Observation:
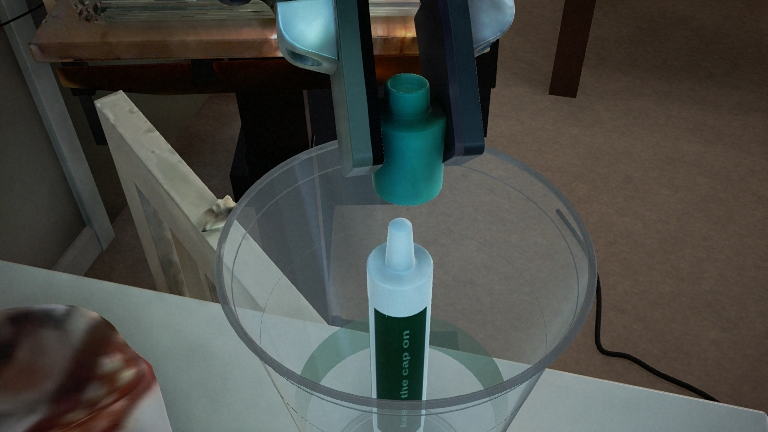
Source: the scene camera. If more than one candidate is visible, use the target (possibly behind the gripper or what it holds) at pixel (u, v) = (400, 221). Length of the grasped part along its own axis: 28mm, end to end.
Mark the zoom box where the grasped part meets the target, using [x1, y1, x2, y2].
[270, 70, 480, 280]
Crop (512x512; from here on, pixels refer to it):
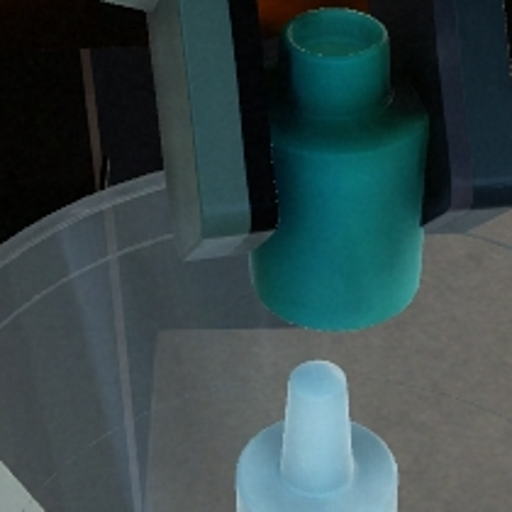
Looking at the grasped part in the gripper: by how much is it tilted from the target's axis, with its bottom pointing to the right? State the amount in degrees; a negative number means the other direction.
+1
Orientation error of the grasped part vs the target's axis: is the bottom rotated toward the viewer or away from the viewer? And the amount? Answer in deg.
5 degrees toward
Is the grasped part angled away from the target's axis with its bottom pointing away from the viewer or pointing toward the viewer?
toward
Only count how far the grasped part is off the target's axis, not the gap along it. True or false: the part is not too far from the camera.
False
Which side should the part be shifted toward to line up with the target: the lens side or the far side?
the lens side
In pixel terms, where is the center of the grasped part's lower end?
(334, 280)
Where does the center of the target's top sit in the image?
(318, 369)
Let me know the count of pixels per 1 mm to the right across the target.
9.6
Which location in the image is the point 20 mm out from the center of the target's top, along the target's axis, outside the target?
(320, 219)
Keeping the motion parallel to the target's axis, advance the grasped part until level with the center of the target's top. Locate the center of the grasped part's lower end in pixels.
(332, 365)
